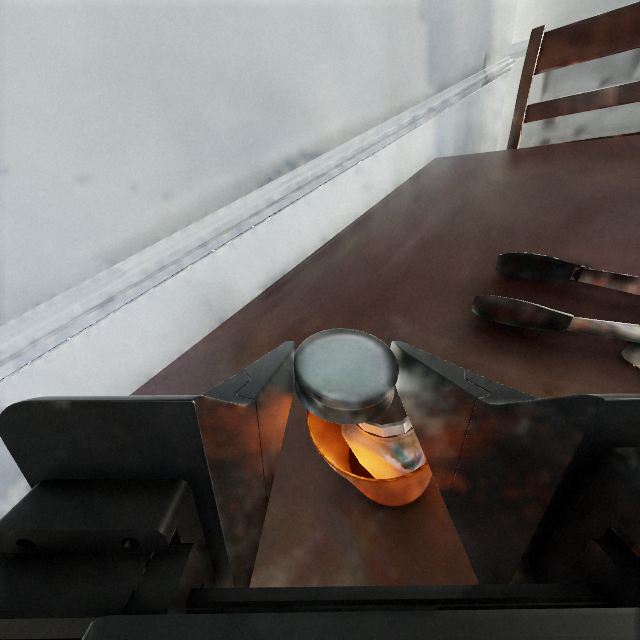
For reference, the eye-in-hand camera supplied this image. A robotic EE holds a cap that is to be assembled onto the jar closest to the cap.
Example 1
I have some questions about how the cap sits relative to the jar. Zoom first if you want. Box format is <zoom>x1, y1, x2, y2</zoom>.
<zoom>270, 290, 490, 510</zoom>
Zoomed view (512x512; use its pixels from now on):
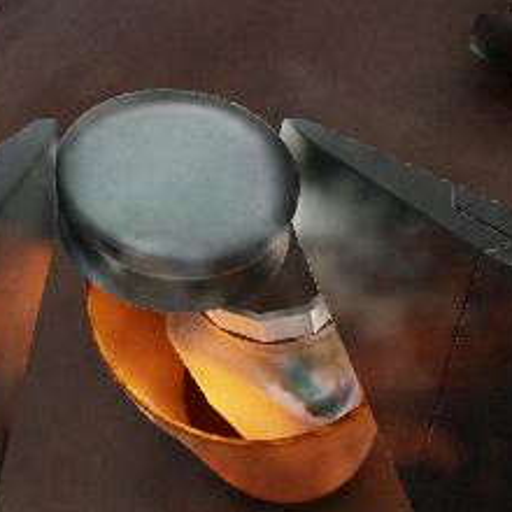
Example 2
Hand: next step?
Tilt the cap's tail end 17 degrees to the left and 6 degrees toward the viewer, pivoting on its bottom. Move the cap 15 mm to the right and 2 mm away from the viewer. Then push it straight on.
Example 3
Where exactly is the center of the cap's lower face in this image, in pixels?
(171, 210)
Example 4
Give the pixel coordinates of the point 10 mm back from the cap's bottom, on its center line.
(174, 170)
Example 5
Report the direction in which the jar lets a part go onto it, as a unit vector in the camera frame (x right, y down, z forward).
[0.27, 0.72, 0.64]
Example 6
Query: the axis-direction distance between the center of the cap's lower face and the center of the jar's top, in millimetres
18 mm
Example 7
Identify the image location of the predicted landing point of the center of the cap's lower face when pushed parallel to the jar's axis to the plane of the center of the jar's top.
(189, 260)
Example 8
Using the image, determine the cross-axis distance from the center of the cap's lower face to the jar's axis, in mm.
15 mm
